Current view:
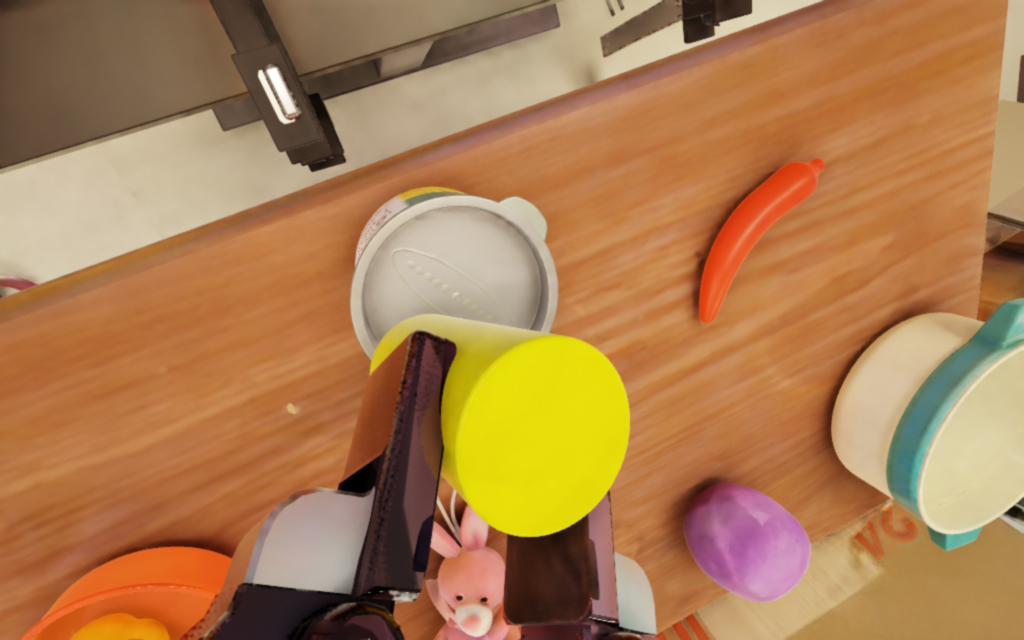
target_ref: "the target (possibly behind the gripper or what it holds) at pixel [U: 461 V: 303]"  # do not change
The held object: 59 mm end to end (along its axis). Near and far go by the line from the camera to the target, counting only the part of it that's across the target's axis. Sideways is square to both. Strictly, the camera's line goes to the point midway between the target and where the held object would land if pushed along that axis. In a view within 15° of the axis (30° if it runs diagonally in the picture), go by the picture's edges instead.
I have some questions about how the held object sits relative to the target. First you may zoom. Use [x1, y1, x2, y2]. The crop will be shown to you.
[160, 10, 790, 640]
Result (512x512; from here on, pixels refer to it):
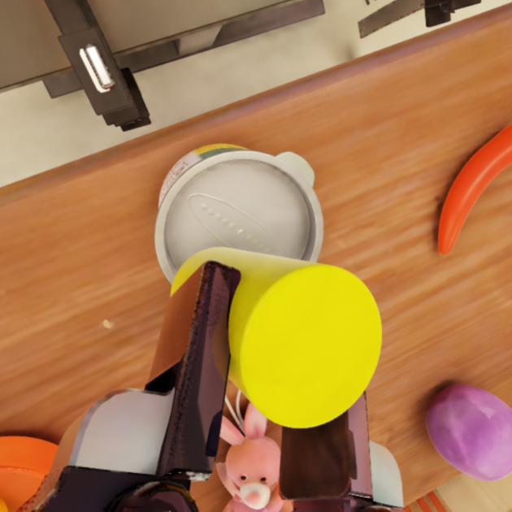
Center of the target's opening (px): (244, 238)
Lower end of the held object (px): (218, 293)
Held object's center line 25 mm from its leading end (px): (247, 309)
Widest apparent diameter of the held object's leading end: 95 px
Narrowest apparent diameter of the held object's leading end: 88 px
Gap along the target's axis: 28.1 mm
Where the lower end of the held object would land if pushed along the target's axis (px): (208, 263)
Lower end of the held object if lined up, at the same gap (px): (261, 262)
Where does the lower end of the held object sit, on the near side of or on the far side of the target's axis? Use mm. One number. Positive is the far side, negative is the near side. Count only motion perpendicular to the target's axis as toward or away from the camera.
3.1
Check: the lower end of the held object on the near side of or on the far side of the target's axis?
Far side
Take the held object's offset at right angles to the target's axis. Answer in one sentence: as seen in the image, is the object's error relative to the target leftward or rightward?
Its error is leftward.
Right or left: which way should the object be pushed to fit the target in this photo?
It should be pushed to the right.
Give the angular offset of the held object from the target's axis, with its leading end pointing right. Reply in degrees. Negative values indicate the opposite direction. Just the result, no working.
-15
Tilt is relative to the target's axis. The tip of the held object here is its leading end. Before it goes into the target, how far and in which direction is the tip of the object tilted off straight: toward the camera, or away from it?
8° away from the camera
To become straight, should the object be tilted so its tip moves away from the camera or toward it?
It should be tilted so its tip moves toward the camera.
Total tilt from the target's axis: 17 deg
